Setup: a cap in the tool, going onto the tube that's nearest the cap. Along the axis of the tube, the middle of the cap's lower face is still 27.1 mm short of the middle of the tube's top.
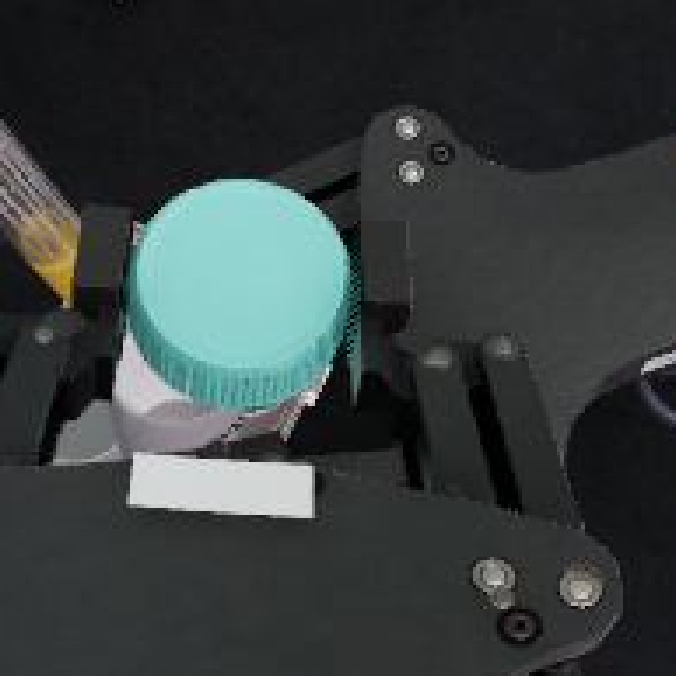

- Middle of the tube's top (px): (175, 351)
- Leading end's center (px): (237, 306)
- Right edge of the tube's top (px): (256, 354)
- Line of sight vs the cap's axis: 22°
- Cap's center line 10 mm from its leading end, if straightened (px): (239, 284)
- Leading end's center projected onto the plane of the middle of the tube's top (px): (230, 357)
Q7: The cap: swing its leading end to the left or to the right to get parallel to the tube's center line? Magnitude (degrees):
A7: 0°
